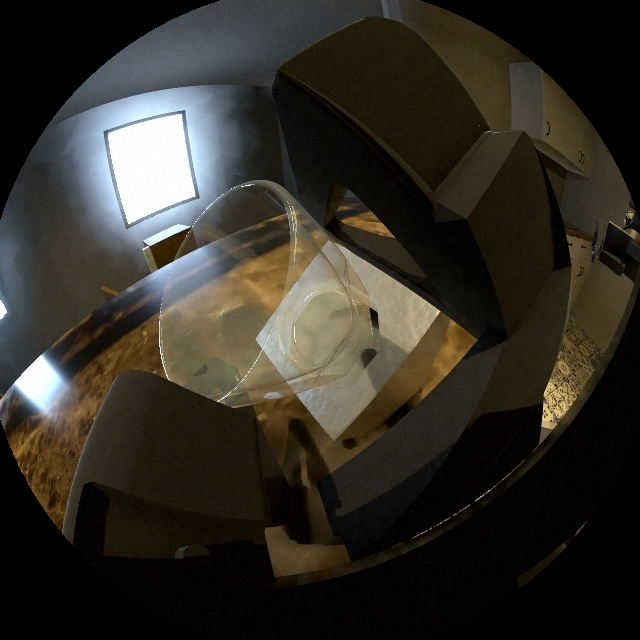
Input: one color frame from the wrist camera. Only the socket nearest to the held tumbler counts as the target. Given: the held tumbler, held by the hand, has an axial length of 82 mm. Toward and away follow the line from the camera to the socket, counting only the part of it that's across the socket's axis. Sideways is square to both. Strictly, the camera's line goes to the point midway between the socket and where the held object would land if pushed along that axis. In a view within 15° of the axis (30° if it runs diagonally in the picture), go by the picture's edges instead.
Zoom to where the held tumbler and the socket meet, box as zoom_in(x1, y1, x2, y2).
zoom_in(130, 80, 470, 420)
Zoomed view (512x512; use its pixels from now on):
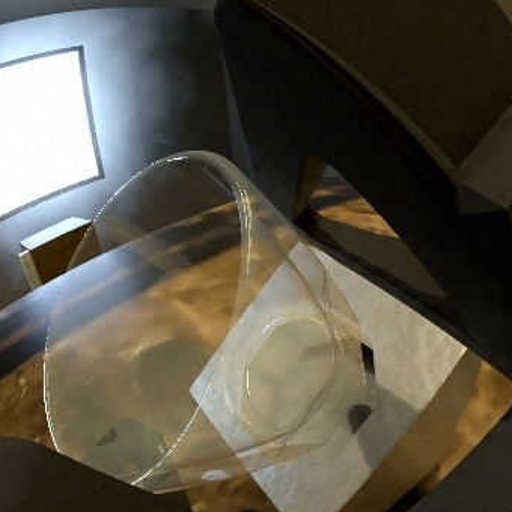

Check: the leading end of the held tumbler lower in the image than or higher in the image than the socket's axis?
higher

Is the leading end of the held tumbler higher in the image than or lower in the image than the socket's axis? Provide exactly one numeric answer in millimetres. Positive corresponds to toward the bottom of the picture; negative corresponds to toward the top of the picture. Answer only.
-4
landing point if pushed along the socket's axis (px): (314, 383)

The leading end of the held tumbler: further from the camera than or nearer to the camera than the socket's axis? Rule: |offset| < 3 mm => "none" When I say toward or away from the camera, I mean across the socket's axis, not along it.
nearer

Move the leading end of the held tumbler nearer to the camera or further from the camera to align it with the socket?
further
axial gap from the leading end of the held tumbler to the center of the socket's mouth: 16 mm

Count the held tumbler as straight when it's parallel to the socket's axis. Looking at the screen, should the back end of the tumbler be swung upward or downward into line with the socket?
upward

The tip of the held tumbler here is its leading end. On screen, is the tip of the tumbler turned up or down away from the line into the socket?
up
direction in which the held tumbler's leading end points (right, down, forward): [0.51, 0.19, 0.84]
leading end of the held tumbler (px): (294, 371)
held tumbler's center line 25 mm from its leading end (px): (257, 358)

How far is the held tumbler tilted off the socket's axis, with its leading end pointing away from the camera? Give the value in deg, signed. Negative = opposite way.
+7

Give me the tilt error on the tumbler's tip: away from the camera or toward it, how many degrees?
Away from the camera, 7°
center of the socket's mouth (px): (301, 385)
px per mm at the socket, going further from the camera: 1.9
